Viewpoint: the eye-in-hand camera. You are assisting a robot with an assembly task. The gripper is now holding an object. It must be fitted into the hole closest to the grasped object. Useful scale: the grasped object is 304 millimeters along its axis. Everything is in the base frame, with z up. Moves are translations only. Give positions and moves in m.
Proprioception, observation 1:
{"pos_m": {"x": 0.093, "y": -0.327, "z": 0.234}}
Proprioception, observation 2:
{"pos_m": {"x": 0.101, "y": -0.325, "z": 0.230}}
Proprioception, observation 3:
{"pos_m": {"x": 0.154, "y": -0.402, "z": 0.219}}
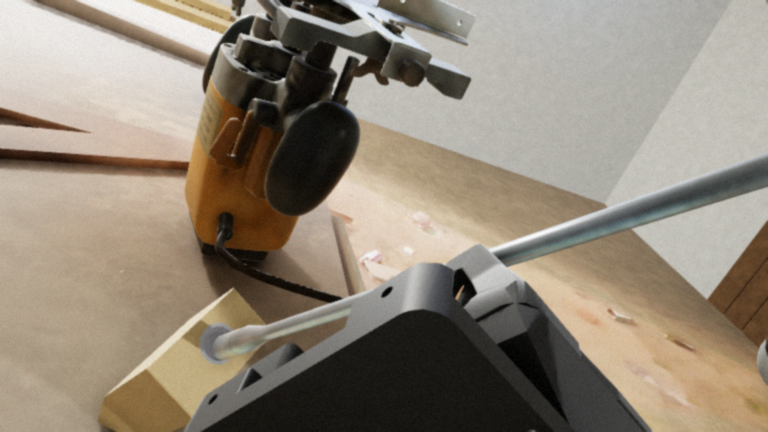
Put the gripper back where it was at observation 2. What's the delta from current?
{"x": -0.053, "y": 0.077, "z": 0.011}
